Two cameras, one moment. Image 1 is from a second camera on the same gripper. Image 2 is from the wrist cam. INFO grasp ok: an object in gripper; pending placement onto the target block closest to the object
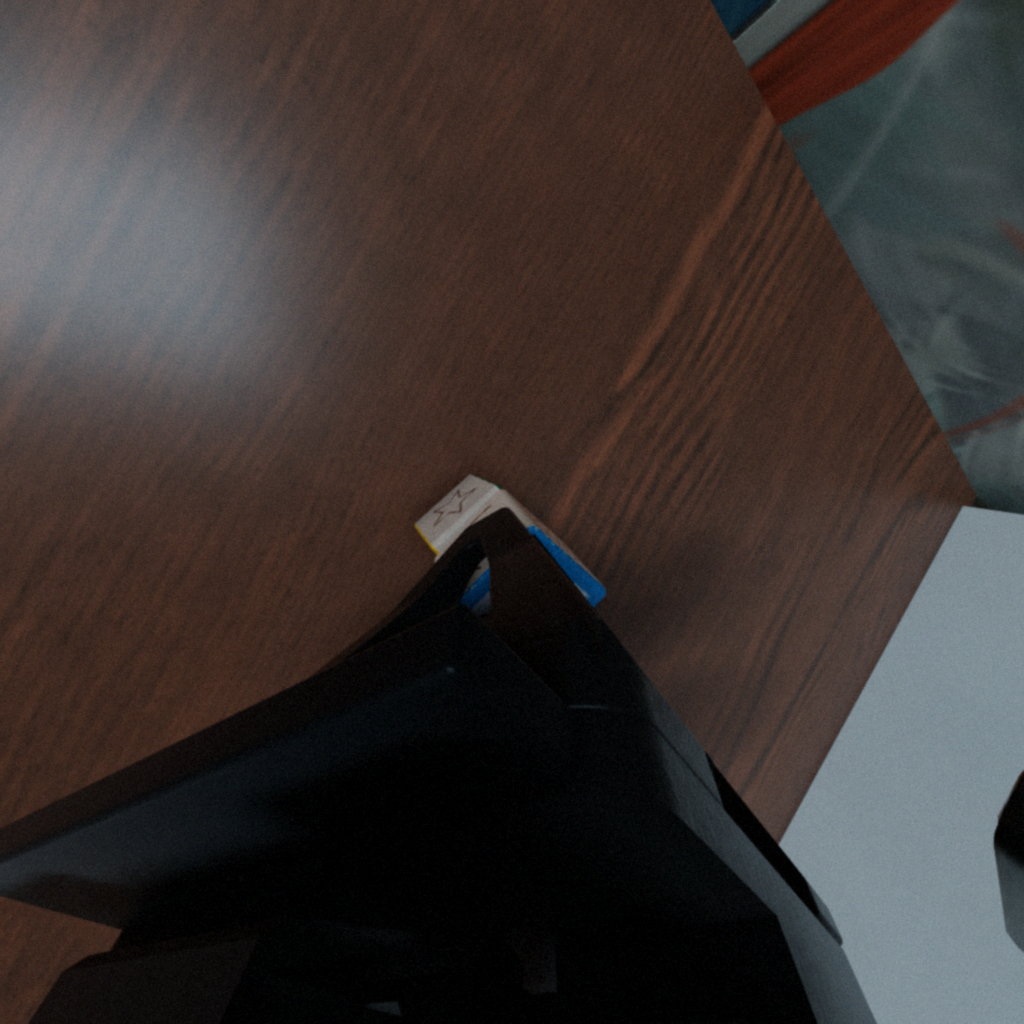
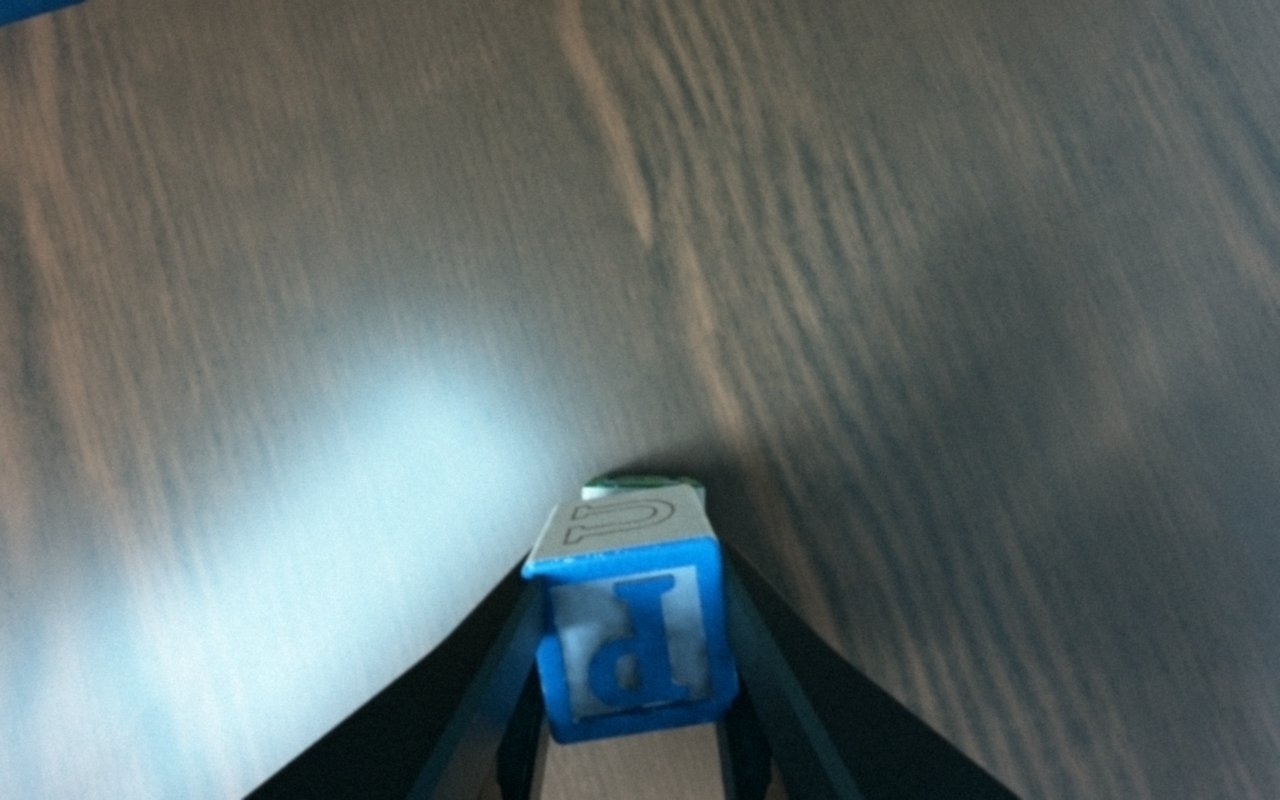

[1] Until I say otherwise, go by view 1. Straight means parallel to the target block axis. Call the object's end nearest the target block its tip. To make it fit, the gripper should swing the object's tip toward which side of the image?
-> Left
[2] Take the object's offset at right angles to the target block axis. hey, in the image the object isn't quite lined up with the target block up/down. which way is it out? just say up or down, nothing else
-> up
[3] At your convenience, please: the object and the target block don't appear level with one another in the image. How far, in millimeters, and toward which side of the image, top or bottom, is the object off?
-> Toward the top, 2.1 mm
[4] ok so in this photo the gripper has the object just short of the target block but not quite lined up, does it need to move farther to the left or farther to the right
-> farther to the right
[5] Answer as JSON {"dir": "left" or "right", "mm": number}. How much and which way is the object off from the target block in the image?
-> {"dir": "left", "mm": 1.5}
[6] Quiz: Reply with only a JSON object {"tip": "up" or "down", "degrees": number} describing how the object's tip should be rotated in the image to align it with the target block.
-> {"tip": "down", "degrees": 7}
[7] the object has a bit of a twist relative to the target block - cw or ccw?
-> ccw
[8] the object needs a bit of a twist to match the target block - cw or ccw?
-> cw
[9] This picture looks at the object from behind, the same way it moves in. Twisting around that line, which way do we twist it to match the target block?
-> Clockwise.
